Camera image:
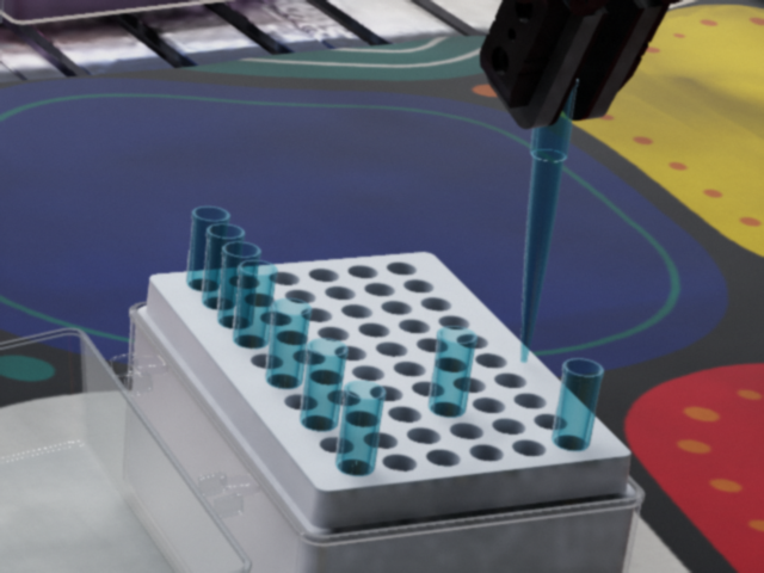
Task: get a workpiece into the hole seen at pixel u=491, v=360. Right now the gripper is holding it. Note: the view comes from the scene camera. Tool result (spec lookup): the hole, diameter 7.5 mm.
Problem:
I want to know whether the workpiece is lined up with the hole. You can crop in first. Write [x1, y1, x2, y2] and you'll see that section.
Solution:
[420, 240, 560, 380]
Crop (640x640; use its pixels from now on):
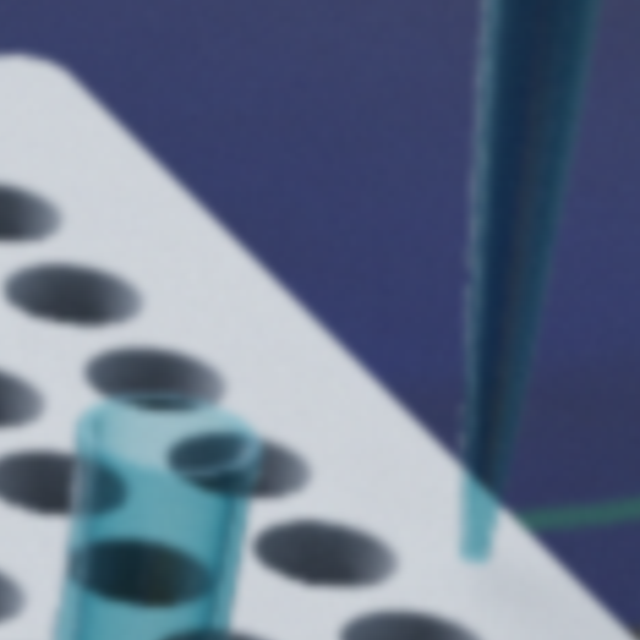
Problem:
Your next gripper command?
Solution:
Swing the workpiece's tail end 2° closer to the camera, pivoting on its bottom. Shift the workpiece 8 mm left. Then push it straight in.
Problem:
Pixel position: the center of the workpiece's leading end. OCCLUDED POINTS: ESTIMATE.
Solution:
(474, 558)
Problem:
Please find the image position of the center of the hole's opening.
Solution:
(326, 553)
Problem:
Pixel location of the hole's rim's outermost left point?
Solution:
(253, 543)
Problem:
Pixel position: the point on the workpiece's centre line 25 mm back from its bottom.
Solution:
(529, 110)
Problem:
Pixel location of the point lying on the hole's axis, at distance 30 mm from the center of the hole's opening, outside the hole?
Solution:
(396, 23)
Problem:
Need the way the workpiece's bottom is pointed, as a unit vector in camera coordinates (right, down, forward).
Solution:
[-0.09, 0.92, 0.38]
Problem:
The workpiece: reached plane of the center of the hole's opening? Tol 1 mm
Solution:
yes
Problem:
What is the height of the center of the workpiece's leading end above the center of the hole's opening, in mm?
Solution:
0 mm
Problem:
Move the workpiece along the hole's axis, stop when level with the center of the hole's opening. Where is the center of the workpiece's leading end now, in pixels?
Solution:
(473, 562)
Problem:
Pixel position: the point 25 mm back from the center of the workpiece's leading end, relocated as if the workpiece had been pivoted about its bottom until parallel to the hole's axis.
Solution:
(534, 118)
